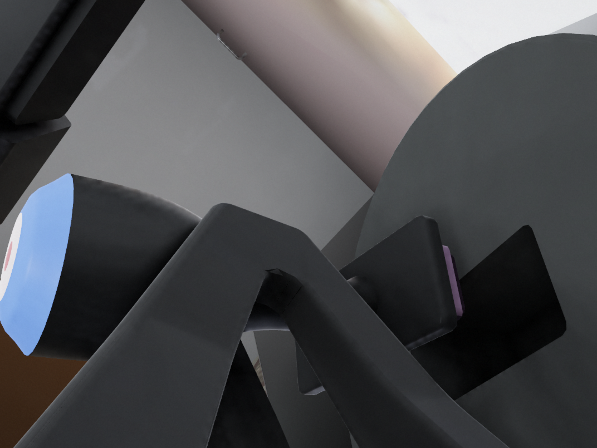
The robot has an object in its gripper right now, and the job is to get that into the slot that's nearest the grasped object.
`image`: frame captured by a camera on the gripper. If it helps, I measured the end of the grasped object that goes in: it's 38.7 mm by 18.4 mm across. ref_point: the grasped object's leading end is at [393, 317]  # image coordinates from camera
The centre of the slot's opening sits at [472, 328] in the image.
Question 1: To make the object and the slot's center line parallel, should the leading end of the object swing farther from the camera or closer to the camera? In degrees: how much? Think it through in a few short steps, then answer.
If it were straight, the object would be seen about 59° from end-on
It's seen about 50° from end-on
Its rear end leans 59 - 50 = 9° closer to the camera, so its leading end points farther from the camera
Answer: closer, 9°
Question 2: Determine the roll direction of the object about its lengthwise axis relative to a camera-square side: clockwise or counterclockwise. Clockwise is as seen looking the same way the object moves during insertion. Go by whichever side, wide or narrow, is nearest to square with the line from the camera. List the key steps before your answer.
Across its leading end, its midline runs from [388, 285] to [398, 352]
Square to the camera, that would run from [398, 282] to [388, 353]
So it's rolled about 26° counterclockwise
Answer: counterclockwise
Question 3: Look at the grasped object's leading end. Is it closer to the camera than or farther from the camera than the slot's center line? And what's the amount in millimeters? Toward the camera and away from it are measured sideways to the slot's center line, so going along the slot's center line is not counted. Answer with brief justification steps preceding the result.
Leading end at [393, 317], slot at [472, 328]
Gap along the axis ≈ 12.1 mm
Pushed straight in, it lands at [450, 322]
Its miss has a component of 22.4 px farther from the camera
Scale that way ≈ 3.44 px/mm
Offset = 22.4 / 3.44 = 6.5 mm
Answer: farther, 6.5 mm
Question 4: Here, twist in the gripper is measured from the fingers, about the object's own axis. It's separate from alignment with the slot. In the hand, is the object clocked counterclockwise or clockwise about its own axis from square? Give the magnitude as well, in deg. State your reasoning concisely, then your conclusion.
Across its leading end, its midline runs from [388, 285] to [398, 352]
Square in the fingers, that would run from [381, 291] to [406, 346]
So it's rolled about 20° clockwise
Answer: clockwise, 20°
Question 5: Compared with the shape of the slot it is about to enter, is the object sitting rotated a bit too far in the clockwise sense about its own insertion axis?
Yes
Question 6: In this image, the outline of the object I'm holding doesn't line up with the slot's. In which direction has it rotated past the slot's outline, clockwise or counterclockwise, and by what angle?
Clockwise, 5°.
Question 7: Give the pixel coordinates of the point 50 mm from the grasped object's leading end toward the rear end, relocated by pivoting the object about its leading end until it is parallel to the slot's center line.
[86, 289]
